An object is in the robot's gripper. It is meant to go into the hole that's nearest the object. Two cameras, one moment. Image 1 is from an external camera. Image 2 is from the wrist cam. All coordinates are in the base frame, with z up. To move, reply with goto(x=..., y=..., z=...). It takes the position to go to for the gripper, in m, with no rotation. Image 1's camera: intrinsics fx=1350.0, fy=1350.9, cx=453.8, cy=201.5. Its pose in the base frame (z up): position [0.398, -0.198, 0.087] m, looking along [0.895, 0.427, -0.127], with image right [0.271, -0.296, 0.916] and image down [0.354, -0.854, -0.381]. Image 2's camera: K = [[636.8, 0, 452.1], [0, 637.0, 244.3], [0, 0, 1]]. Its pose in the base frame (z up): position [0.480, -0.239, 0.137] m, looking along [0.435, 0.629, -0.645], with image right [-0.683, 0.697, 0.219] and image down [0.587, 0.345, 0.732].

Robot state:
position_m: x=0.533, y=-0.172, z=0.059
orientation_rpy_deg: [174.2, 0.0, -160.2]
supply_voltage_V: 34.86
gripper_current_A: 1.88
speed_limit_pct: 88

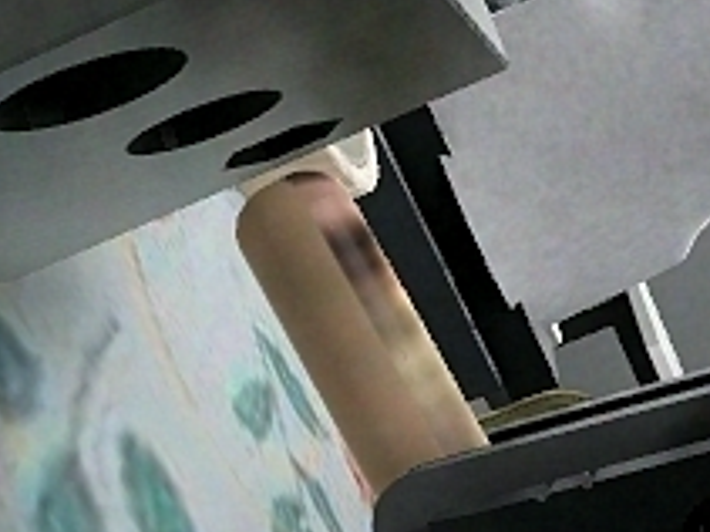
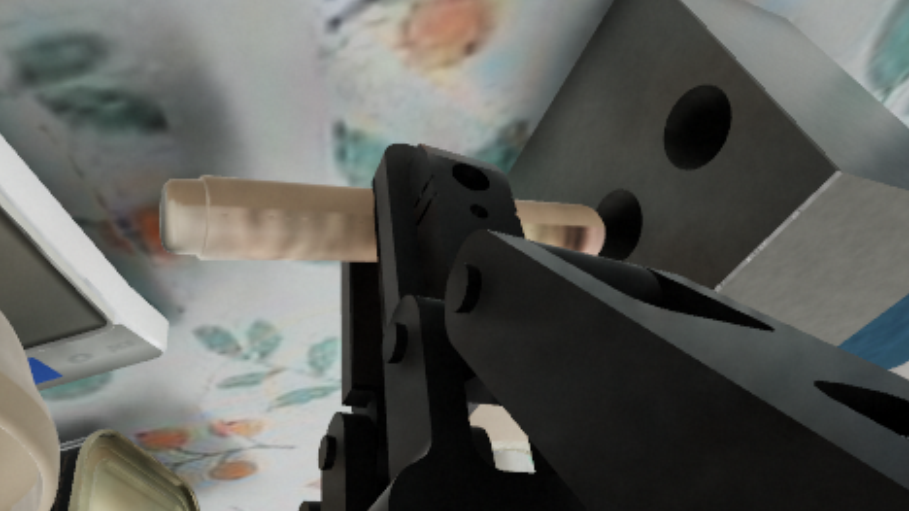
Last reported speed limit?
88%
